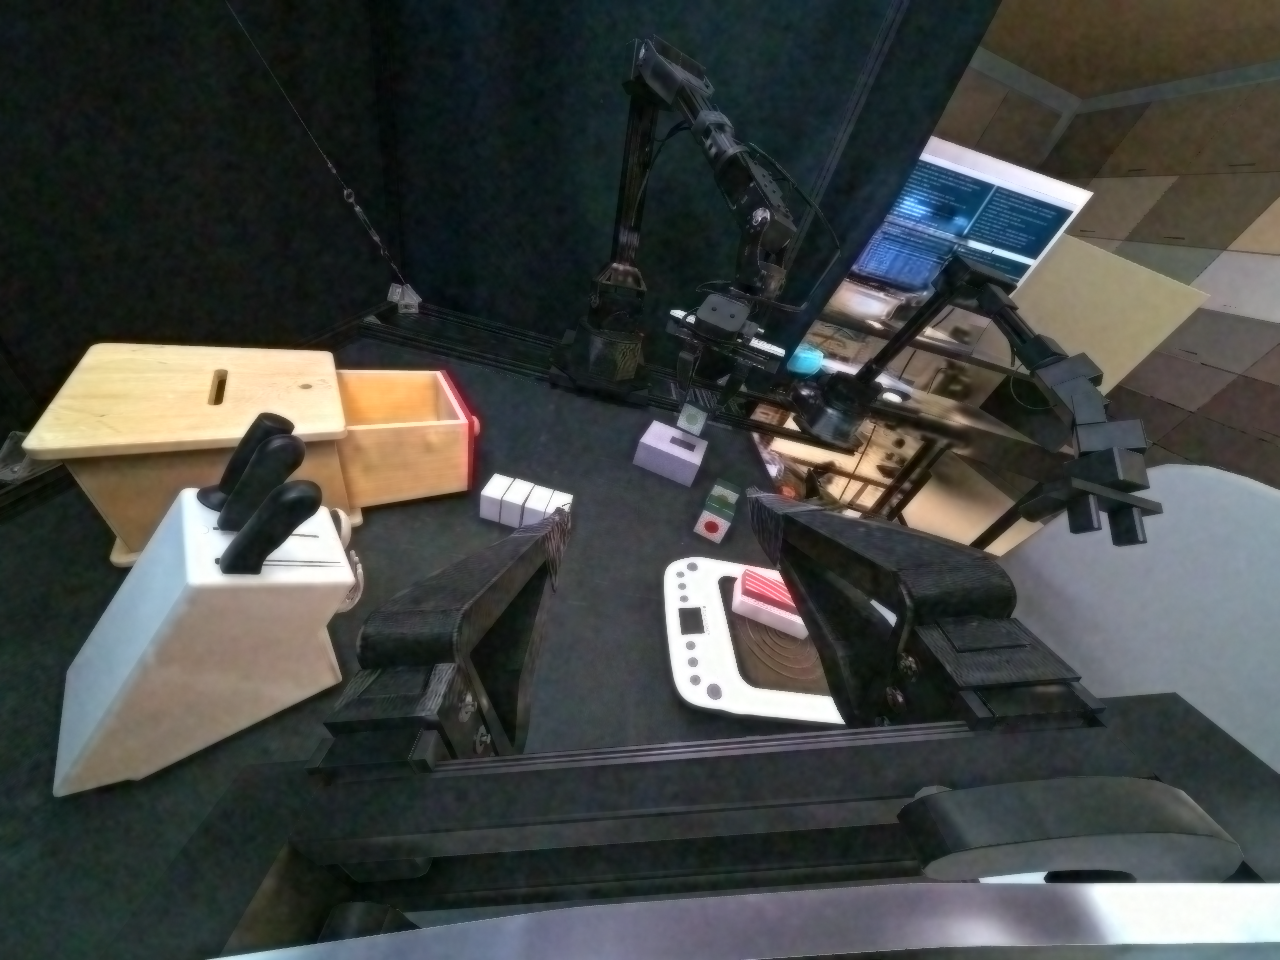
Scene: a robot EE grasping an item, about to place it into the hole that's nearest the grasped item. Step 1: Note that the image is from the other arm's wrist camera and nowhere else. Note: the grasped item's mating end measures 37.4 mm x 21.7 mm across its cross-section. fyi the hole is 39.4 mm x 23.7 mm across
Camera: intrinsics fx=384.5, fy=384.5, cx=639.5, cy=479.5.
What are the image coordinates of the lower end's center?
(689, 429)
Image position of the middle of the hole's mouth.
(682, 443)
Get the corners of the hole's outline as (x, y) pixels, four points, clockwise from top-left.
(672, 435), (696, 445), (693, 452), (669, 442)
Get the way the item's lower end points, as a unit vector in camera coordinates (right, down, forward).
[-0.28, 0.79, 0.55]
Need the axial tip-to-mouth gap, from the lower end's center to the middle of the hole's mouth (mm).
29.0
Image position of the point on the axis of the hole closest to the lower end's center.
(689, 427)
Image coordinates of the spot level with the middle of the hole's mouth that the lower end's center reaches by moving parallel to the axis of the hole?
(683, 445)
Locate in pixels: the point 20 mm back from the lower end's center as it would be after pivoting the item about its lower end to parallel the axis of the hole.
(694, 417)
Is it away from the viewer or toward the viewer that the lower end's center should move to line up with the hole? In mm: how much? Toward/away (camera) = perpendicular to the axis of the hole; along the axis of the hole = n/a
Can't tell exactly from this view: somewhere between 2.0 mm away and 16.0 mm away. A closer look or another angle would help.
